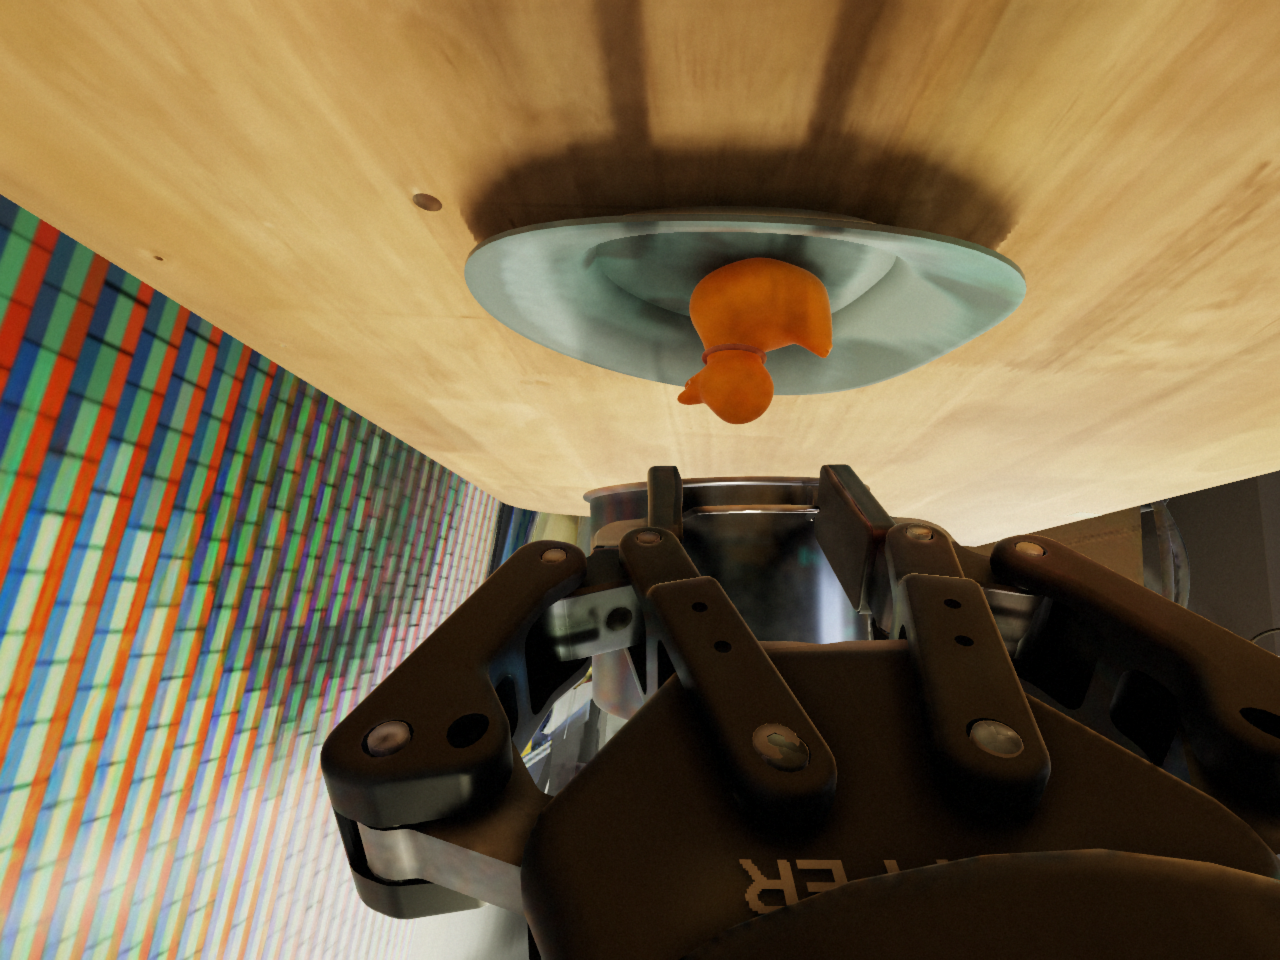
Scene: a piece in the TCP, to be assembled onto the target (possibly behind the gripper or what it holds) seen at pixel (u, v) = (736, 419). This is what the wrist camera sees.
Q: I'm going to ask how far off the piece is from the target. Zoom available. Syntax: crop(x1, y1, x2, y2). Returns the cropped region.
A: crop(460, 260, 900, 700)
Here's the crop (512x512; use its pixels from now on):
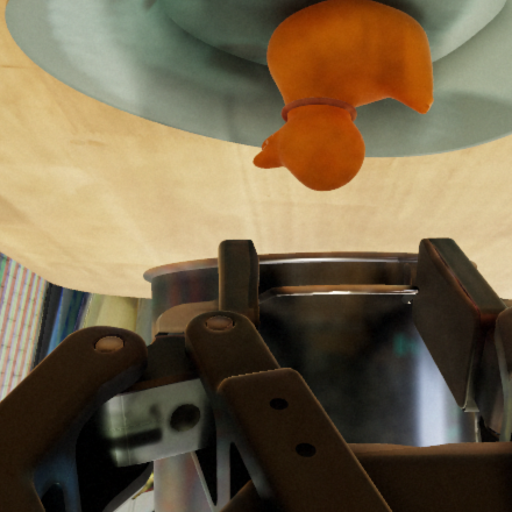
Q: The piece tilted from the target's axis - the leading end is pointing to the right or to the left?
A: left
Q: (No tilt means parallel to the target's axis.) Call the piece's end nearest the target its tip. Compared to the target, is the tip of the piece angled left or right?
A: Left.
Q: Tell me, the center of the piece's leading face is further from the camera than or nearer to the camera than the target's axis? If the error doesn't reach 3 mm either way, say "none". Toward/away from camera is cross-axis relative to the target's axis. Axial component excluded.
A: further
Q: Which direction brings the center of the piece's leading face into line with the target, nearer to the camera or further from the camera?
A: nearer
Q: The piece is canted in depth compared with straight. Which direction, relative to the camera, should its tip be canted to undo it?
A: Away from the camera
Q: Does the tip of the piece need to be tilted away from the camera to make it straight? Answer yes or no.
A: yes
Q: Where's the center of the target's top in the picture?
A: (321, 185)
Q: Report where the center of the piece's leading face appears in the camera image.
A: (305, 270)
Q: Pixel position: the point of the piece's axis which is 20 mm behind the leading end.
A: (307, 338)
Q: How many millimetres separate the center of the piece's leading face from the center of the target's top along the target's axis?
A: 23.0 mm
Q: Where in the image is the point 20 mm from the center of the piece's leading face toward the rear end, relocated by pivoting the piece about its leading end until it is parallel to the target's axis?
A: (300, 338)
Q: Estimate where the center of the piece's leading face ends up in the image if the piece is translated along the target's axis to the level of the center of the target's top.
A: (310, 196)
